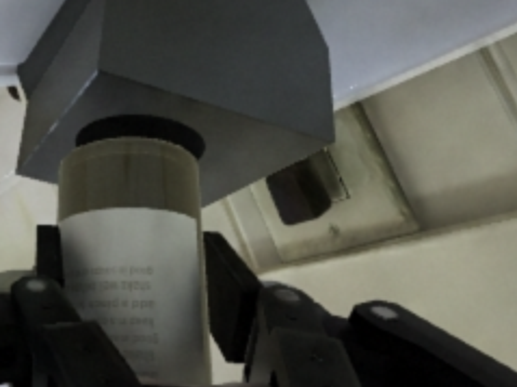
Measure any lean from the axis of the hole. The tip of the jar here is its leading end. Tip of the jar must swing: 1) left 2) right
2

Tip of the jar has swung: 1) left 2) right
1

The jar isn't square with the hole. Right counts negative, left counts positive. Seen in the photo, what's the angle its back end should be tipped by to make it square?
5°

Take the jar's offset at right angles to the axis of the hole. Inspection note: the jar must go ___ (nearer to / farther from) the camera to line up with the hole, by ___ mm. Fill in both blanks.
Farther from, 18.8 mm

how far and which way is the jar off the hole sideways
3.5 mm left

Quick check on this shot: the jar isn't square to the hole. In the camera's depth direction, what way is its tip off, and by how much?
Toward the camera, 2°
